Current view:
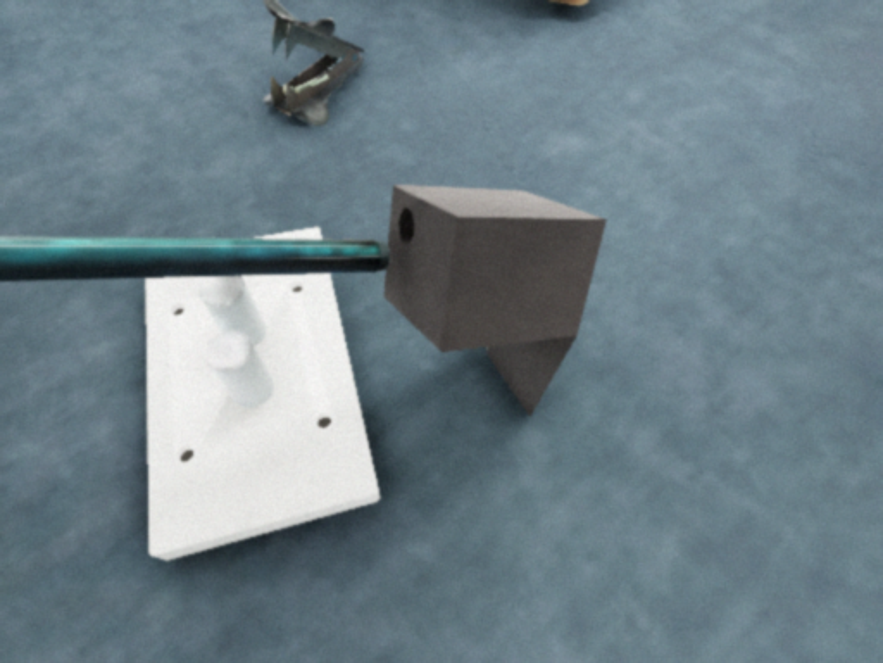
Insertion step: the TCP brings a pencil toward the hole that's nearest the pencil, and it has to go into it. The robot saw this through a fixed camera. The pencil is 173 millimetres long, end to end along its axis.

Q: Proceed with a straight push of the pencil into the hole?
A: Not yet. Move the pencil 6 mm up in the image and 4 mm towards the camera. Then guide it straight in.
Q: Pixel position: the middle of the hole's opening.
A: (406, 226)
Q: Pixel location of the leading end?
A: (386, 256)
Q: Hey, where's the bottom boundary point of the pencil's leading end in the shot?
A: (386, 270)
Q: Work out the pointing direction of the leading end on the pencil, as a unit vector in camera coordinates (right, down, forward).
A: [0.87, -0.08, 0.49]
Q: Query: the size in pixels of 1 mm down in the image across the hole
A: 4.7
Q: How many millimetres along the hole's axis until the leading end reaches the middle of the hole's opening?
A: 3 mm
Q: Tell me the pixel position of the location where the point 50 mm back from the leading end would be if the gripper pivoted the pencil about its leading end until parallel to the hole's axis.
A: (127, 261)
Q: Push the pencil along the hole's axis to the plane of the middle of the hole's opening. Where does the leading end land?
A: (399, 255)
